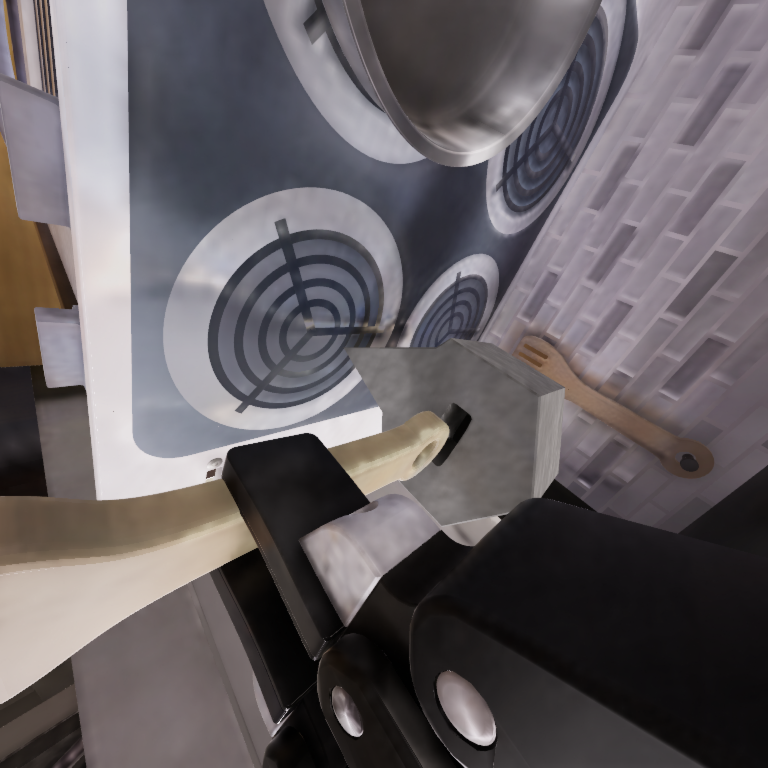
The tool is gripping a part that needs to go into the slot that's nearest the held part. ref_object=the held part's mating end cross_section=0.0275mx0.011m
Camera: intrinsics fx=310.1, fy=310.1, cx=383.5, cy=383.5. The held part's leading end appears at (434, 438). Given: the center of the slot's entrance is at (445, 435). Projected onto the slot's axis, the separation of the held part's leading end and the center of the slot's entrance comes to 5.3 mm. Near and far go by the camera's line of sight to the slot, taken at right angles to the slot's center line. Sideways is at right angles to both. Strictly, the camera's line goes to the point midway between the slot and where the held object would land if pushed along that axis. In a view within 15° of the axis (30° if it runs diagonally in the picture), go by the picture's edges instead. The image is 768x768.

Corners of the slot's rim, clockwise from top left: (451, 400), (474, 418), (440, 469), (420, 450)
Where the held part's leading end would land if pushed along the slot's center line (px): (441, 436)
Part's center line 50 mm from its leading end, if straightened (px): (348, 471)
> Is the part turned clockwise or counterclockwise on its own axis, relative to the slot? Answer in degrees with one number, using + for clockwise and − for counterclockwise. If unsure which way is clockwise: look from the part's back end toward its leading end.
1
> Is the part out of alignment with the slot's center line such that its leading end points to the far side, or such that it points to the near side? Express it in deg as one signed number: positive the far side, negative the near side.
-1
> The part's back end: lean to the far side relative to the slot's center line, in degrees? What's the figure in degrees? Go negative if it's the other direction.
1
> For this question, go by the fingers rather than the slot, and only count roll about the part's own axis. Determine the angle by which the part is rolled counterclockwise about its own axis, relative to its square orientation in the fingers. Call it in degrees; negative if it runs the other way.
-1
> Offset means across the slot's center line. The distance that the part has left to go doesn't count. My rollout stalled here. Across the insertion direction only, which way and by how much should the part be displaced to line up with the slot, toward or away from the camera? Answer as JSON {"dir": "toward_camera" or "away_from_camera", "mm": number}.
{"dir": "toward_camera", "mm": 2.3}
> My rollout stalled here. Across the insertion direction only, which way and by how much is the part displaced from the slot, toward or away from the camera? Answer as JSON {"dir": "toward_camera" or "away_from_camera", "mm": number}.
{"dir": "away_from_camera", "mm": 2.3}
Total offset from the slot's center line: 0.0023 m
